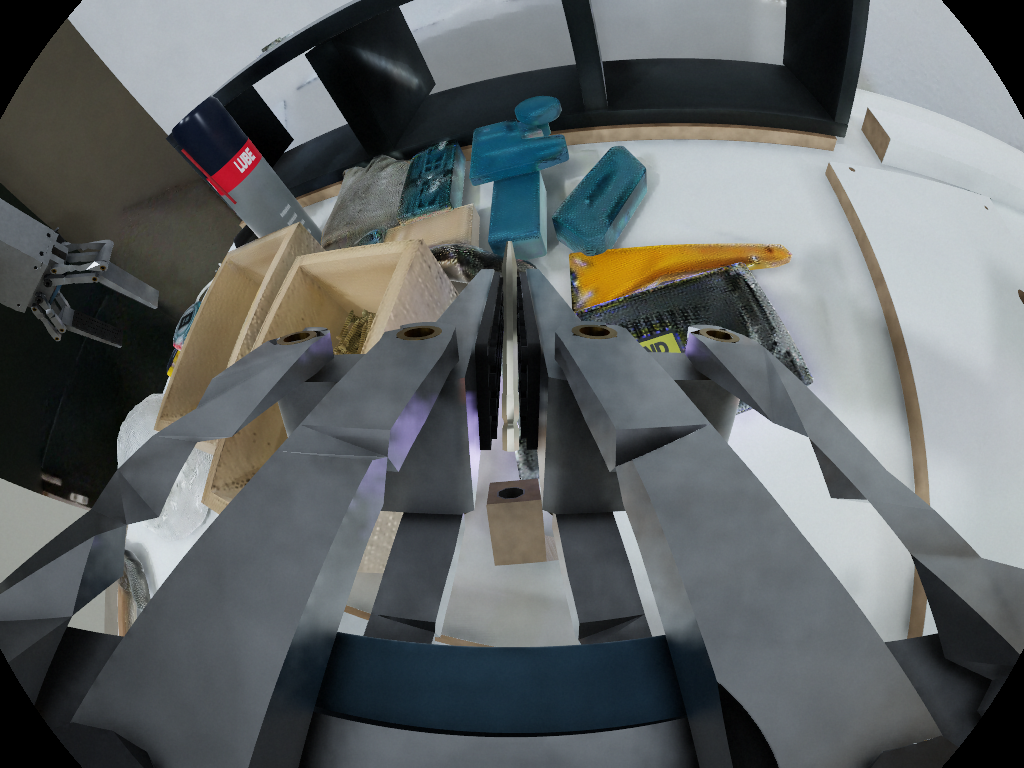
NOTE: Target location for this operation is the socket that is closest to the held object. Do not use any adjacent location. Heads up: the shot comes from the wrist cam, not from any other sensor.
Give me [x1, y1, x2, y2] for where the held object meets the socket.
[420, 320, 620, 520]
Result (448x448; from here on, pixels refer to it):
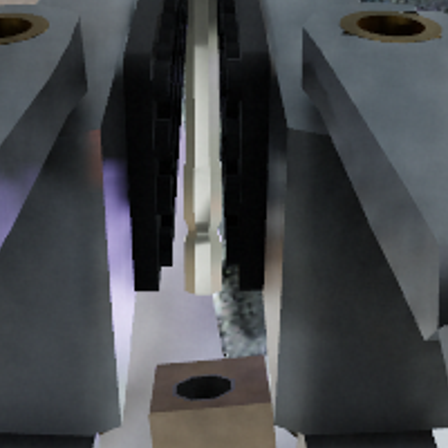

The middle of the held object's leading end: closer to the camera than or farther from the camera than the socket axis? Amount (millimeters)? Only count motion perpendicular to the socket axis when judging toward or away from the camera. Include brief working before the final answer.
Leading end at (203, 288), socket at (203, 387)
Gap along the axis ≈ 18.2 mm
Pushed straight in, it lands at (214, 390)
Its miss has a component of 4.1 px closer to the camera
Scale that way ≈ 2.43 px/mm
Offset = 4.1 / 2.43 = 1.7 mm
Final answer: 1.7 mm closer

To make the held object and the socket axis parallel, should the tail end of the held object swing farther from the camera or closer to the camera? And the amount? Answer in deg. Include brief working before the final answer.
If it were straight, the held object would be seen about 72° from end-on
It's seen about 71° from end-on
Its tail end leans 72 - 71 = 1° closer to the camera, so its leading end points farther from the camera
Final answer: 1° farther

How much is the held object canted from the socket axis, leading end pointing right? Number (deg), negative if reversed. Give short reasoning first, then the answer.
Leading end at (203, 288)
30 mm back along its center line: (201, 103)
If it were straight, that would be at (184, 103)
The difference has a component of 17.7 px right
At about 6.48 px/mm, that's 17.7 / 6.48 = 2.7 mm
Its tail end leans asin(2.7 / 30) = 5° that way, so its leading end points left
Final answer: -5

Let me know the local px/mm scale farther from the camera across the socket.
2.4

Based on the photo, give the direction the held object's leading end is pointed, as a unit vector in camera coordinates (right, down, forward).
[0.01, 0.99, 0.17]

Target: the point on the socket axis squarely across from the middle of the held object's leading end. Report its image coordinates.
(192, 286)

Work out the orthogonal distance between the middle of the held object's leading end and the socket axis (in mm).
2.4
